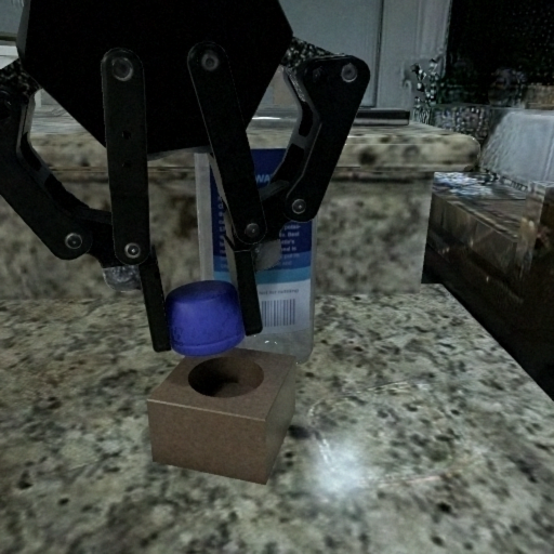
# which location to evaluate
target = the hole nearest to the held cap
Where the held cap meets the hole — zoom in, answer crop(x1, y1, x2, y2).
crop(90, 250, 290, 450)
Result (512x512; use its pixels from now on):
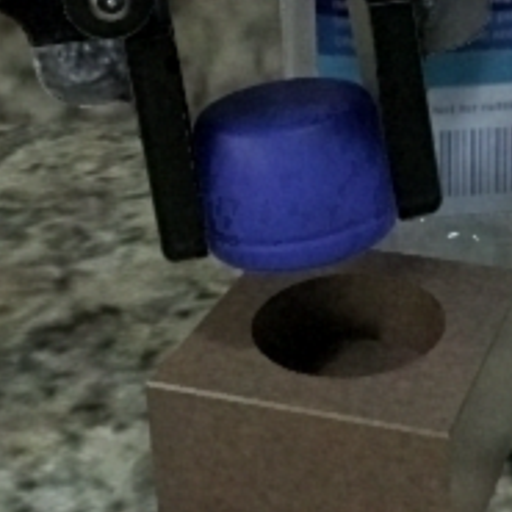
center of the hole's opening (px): (349, 321)
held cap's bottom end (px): (305, 236)
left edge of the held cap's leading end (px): (210, 249)
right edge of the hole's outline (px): (445, 315)
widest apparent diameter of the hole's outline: 195 px
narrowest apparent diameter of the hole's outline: 104 px
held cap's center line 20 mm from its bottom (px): (286, 118)
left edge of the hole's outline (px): (251, 328)
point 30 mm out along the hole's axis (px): (343, 158)
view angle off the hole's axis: 58 degrees
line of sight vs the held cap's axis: 66 degrees
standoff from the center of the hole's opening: 1.84 cm
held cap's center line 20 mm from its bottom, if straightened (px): (299, 120)
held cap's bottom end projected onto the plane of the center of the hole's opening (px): (309, 335)
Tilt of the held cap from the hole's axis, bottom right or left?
right
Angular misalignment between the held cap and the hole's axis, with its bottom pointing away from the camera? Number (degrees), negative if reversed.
-4
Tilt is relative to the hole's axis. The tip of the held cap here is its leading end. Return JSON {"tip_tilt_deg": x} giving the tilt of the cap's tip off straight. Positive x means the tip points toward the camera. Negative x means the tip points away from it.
{"tip_tilt_deg": 4}
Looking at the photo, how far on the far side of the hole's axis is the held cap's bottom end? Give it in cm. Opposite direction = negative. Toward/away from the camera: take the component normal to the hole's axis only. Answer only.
-0.34
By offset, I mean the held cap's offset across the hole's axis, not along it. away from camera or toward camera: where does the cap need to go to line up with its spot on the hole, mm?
away from camera, 3.4 mm
